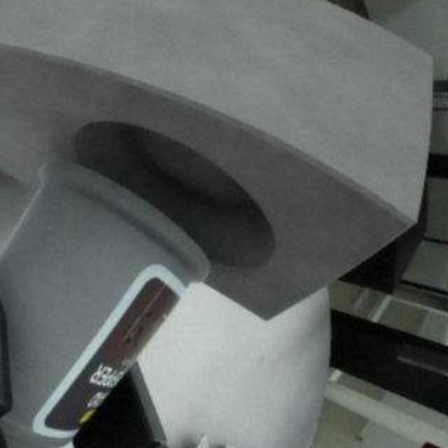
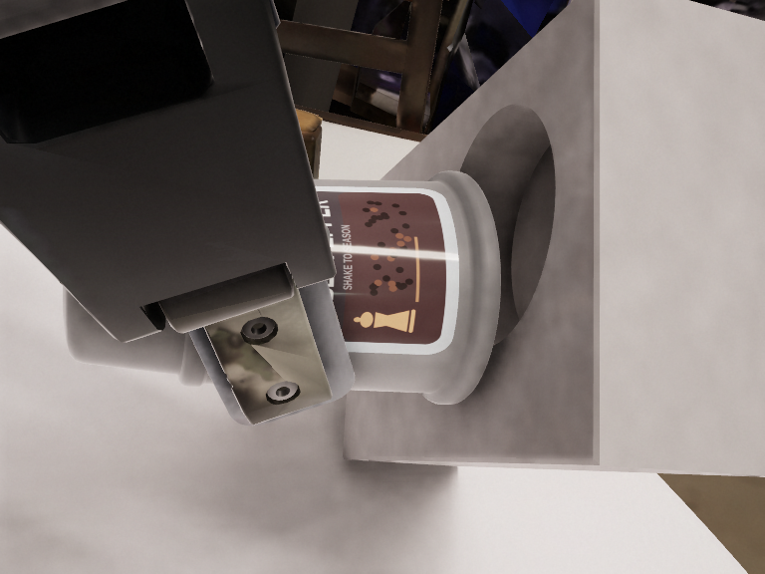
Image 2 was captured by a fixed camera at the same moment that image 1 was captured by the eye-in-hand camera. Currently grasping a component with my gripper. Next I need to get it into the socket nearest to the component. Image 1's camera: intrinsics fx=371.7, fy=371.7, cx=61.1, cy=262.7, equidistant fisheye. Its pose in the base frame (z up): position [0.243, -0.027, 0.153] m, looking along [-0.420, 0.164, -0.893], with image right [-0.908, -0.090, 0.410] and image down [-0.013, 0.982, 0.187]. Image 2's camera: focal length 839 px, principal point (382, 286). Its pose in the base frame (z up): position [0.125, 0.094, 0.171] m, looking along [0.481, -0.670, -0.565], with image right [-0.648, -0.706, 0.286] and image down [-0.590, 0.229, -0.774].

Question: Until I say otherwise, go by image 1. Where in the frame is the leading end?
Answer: (128, 216)
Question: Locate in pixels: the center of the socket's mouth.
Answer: (169, 203)
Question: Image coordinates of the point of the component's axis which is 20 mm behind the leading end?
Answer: (79, 288)
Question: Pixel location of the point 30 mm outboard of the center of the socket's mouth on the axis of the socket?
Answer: (86, 332)
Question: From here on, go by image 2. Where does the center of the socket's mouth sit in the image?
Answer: (492, 226)
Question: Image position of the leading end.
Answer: (454, 287)
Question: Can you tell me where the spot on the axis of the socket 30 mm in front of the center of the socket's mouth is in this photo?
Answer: (338, 202)
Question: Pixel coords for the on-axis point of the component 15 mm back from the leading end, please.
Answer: (380, 285)
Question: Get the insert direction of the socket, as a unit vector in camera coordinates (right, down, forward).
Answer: [0.94, 0.12, 0.31]
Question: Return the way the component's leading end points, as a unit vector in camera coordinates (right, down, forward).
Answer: [0.96, 0.03, 0.29]
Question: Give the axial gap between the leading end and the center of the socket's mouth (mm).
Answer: 3
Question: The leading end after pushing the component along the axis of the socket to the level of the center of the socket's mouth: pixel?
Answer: (469, 289)
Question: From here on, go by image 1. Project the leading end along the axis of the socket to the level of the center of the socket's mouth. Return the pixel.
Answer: (135, 205)
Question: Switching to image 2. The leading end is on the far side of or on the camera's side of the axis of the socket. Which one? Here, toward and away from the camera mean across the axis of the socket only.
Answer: far side
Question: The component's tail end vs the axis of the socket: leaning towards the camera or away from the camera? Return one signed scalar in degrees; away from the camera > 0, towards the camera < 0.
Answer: 1
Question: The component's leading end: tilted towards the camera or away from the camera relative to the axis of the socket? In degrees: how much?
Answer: 1 degree towards
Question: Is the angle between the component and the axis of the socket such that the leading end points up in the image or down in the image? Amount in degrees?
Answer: 6 degrees up
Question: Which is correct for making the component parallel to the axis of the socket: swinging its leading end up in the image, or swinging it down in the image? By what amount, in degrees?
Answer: 6 degrees down
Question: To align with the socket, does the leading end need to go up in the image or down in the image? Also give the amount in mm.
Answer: 13 mm up
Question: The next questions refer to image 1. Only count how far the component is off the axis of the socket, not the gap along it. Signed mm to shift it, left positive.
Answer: -6 mm
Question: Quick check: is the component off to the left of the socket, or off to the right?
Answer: It's off to the left.
